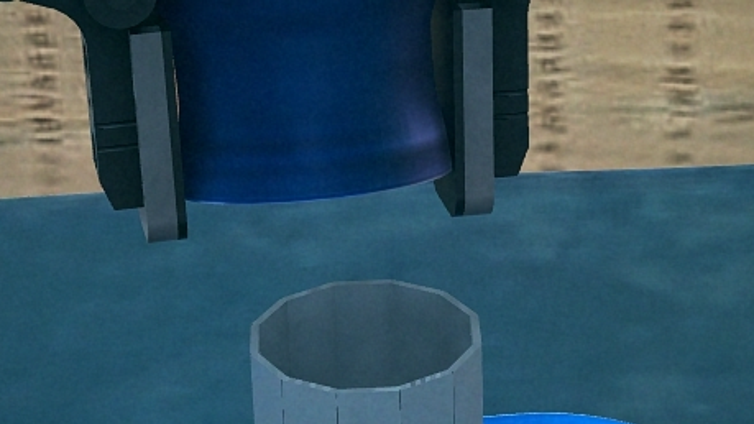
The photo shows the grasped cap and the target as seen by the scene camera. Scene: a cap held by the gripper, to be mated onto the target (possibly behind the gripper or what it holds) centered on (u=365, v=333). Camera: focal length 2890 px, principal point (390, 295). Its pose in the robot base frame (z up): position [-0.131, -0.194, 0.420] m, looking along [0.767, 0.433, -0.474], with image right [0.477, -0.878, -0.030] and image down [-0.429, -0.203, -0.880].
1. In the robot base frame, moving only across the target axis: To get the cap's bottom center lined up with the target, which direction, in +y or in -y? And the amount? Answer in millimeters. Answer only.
-y, 11 mm
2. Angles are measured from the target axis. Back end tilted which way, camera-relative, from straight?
Away from the camera.
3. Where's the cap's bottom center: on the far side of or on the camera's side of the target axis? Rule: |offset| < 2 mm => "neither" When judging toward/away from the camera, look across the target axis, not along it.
Far side
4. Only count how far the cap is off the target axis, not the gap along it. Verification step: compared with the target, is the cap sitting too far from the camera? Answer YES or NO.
YES
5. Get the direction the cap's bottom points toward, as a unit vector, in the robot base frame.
[-0.24, -0.20, -0.95]
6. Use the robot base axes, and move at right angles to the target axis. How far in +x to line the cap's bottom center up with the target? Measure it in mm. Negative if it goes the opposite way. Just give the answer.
-3
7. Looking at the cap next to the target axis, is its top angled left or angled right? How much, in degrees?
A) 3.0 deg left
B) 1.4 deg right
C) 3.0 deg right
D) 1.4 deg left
A
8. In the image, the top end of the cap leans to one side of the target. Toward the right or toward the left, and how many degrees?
Toward the left, 3.0°
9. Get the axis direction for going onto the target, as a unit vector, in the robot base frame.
[0.00, 0.00, -1.00]
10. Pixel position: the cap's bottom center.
(315, 180)
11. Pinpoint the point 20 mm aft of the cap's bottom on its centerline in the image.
(303, 63)
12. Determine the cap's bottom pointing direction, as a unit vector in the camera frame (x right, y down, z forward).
[0.09, 0.98, 0.18]
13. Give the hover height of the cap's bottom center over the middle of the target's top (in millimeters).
26 mm
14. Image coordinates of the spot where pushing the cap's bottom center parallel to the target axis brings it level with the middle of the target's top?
(321, 312)
